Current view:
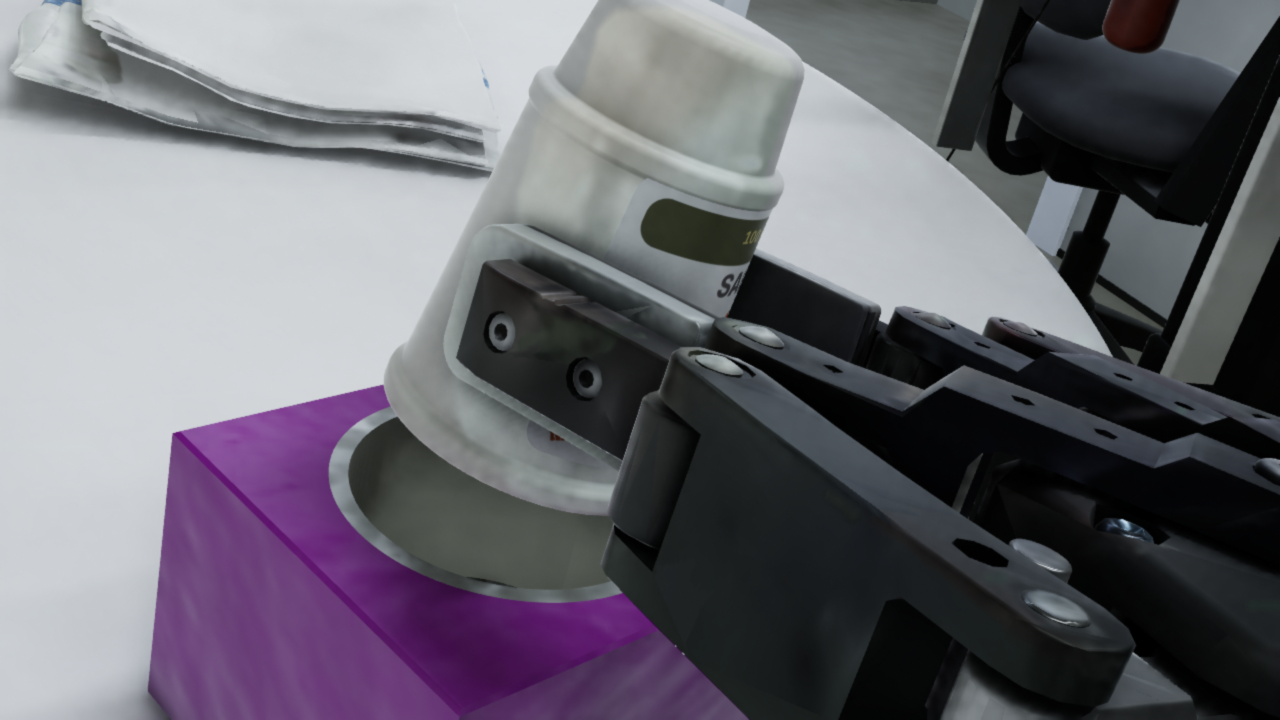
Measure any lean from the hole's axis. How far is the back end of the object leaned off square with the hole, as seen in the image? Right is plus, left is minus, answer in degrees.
10.3°
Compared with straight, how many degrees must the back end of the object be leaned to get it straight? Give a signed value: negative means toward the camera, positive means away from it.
-6.9°
